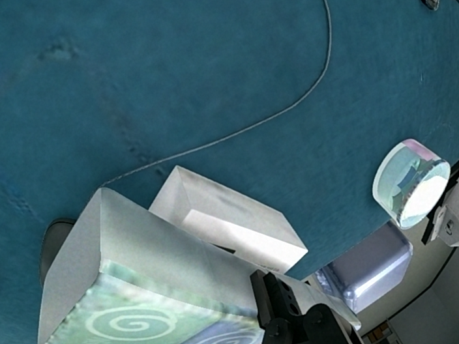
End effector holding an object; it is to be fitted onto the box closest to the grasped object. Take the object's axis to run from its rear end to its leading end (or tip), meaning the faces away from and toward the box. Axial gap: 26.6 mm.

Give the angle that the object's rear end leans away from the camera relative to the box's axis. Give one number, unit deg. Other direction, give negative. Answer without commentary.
0

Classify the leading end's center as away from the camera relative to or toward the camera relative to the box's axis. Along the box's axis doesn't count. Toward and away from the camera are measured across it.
away

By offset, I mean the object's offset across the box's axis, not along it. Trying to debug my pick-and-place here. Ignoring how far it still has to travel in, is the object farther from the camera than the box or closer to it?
Farther

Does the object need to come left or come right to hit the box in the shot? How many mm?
Right, 4.4 mm

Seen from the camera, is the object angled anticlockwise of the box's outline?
No

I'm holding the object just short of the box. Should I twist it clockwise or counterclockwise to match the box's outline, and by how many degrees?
Counterclockwise, 9 degrees.
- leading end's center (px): (249, 297)
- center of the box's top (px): (239, 261)
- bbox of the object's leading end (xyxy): [44, 180, 339, 329]
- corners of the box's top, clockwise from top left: (191, 208), (308, 250), (266, 290), (147, 271)
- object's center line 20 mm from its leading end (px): (258, 320)
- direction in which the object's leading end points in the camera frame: [-0.26, -0.66, 0.70]
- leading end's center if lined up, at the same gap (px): (251, 288)
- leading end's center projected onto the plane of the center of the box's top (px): (237, 271)
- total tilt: 0°
